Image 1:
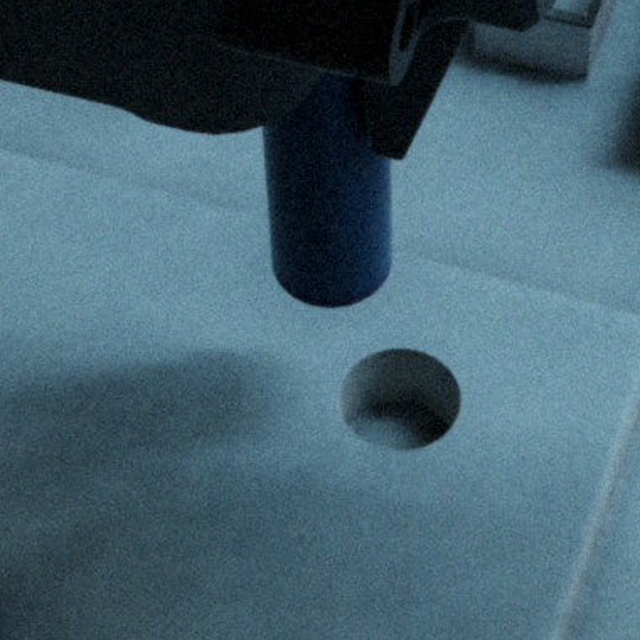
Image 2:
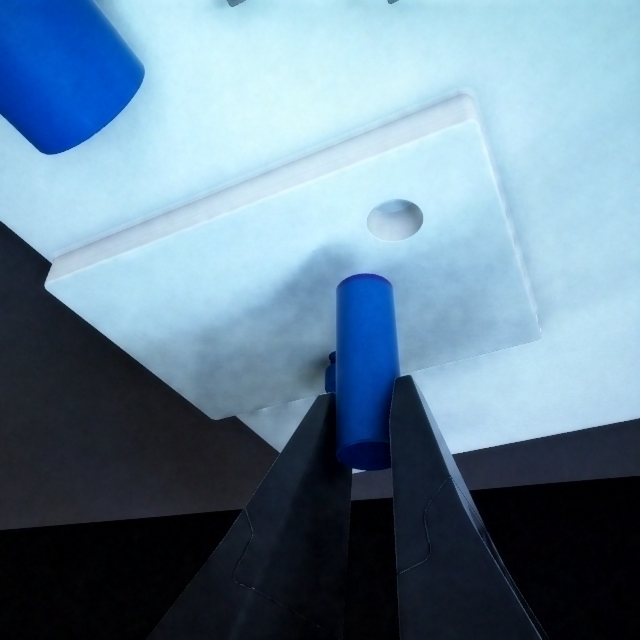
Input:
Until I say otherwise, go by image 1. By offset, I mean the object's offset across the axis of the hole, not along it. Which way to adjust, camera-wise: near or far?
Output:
Near.
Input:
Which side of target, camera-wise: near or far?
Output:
Far.
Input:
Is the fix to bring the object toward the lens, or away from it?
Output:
Toward the lens, 5.3 mm.
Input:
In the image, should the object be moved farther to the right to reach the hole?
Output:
Yes
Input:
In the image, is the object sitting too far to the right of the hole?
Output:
No
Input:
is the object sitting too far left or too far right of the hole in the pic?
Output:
too far left
